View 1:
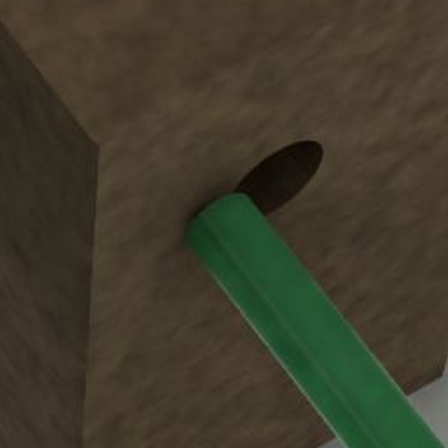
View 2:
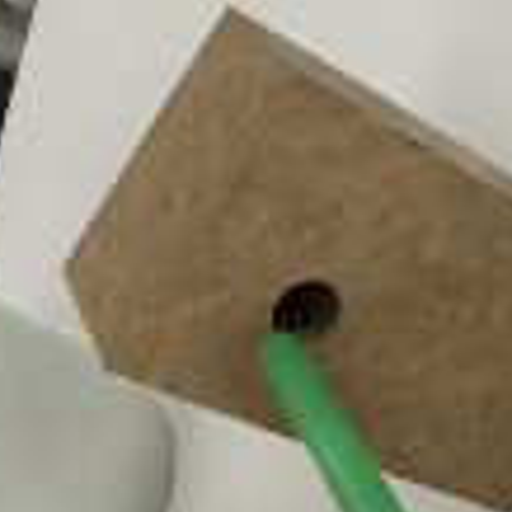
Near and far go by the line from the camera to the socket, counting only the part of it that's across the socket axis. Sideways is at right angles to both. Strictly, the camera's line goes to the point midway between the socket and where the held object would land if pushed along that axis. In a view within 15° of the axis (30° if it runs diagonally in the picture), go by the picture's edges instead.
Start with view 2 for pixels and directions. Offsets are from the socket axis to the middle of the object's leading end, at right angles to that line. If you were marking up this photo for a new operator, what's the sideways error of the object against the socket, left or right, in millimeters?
Left, 6.8 mm
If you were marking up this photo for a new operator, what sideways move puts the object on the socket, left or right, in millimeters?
Right, 6.8 mm
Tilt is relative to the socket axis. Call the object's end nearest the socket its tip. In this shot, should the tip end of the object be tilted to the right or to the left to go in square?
It should be tilted to the left.
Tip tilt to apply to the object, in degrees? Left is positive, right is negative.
+2°
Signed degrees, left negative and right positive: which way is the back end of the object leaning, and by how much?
-2°
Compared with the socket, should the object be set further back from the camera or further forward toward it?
Further forward
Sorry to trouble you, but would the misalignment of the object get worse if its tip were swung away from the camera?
Yes
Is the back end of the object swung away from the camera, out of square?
No
